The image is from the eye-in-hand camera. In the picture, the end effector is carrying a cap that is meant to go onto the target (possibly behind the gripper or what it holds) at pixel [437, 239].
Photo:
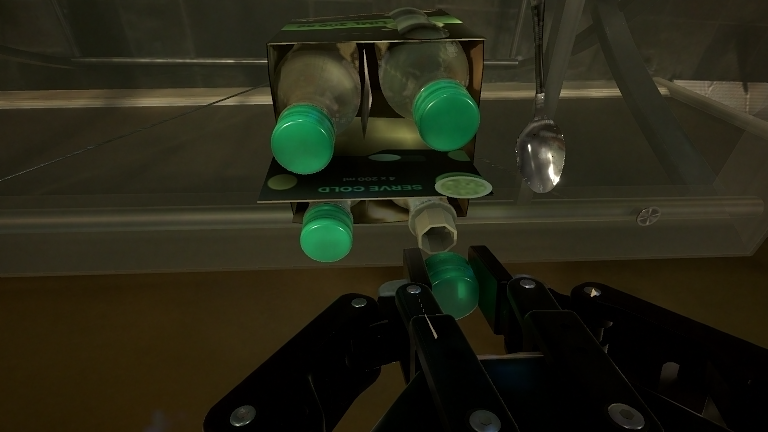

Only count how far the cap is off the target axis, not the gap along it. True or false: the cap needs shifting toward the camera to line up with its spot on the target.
True
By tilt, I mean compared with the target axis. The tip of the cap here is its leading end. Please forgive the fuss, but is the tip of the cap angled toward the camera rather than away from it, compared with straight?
No
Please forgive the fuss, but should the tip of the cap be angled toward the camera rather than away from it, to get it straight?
Yes
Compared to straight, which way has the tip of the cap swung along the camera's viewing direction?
Away from the camera
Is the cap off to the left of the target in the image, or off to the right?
It's off to the left.
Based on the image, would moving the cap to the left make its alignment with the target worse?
Yes
